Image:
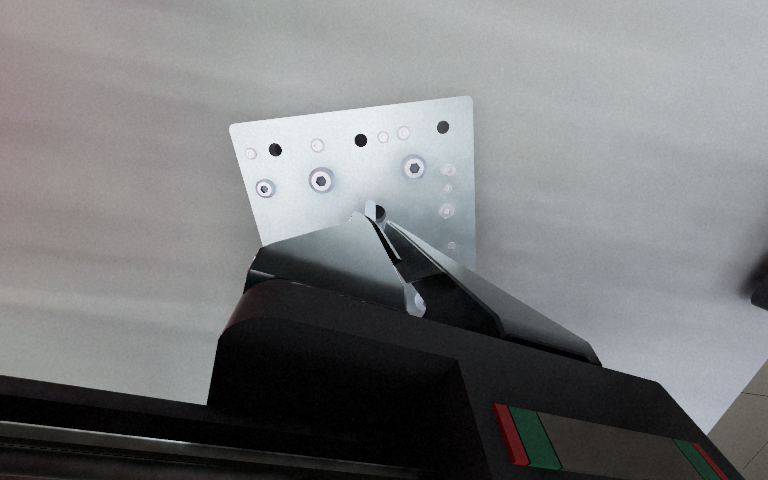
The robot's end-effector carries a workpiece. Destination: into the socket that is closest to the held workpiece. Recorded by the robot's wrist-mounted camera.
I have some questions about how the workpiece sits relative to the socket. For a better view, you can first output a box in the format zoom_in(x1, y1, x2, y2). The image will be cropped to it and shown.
zoom_in(310, 140, 410, 240)
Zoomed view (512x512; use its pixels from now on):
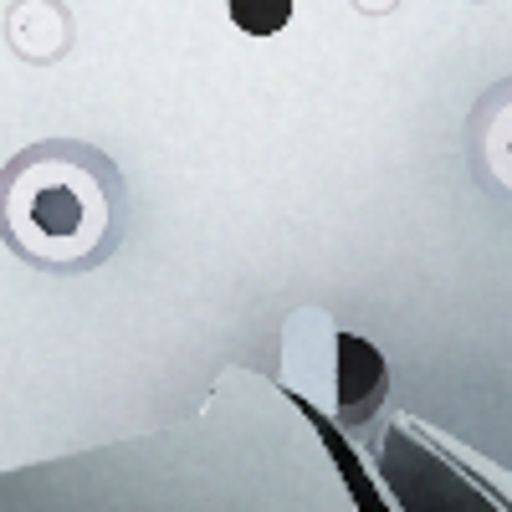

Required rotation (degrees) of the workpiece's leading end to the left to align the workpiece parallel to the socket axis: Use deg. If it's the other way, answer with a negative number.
2
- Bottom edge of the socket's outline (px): (340, 429)

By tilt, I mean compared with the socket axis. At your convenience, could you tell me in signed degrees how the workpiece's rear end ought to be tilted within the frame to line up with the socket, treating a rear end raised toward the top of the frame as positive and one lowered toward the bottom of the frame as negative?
+20°

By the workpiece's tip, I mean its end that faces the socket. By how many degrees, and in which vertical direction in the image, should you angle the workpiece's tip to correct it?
20° down
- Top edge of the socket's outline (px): (339, 332)
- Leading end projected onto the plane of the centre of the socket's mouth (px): (308, 309)
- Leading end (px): (309, 325)

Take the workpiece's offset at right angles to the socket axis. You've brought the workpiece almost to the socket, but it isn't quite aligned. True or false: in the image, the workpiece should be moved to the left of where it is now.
False

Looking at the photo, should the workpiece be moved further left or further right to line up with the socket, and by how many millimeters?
Further right, 3.1 mm
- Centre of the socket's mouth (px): (340, 381)

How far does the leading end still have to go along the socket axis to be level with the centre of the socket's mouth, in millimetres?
Hard to tell when looking along the axis: probably 0 to 11 mm. A look from the side would help.
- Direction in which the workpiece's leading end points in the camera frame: [-0.02, -0.63, 0.78]

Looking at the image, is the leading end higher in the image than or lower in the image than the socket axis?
Higher

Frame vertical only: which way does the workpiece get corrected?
Toward the bottom
